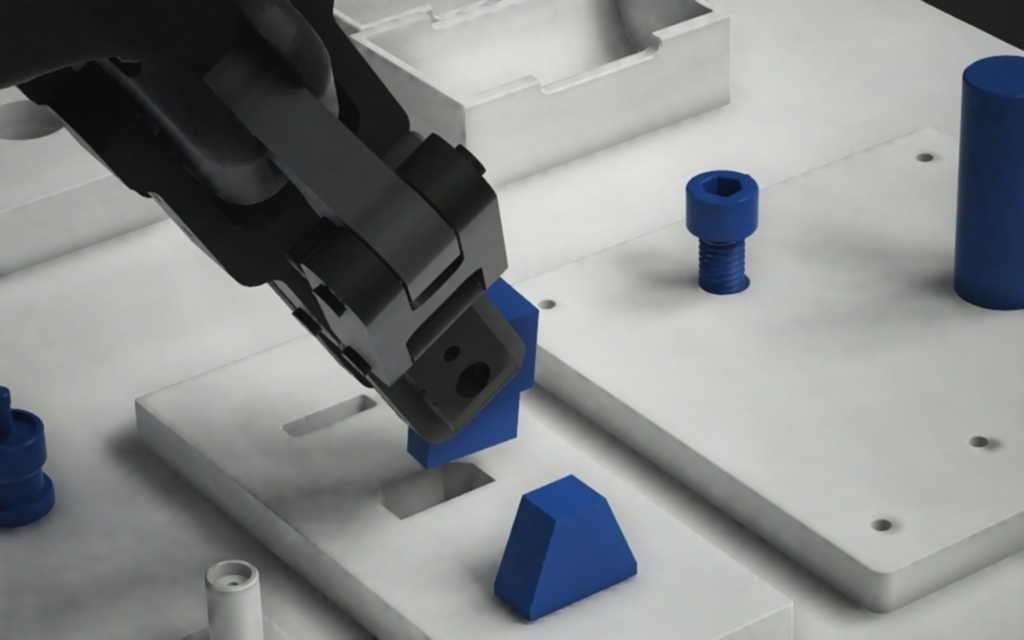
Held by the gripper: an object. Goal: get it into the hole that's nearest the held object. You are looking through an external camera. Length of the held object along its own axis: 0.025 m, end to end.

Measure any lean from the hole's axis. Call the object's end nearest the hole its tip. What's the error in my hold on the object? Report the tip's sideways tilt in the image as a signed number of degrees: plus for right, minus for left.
-5°
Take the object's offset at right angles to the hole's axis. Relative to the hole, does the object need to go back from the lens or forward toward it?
Forward toward the lens, 2.5 mm.
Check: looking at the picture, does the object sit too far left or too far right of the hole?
Too far right
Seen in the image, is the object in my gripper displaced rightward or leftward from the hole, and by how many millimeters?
Rightward, 4.5 mm
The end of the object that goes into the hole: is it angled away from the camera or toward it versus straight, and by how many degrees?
Away from the camera, 4°
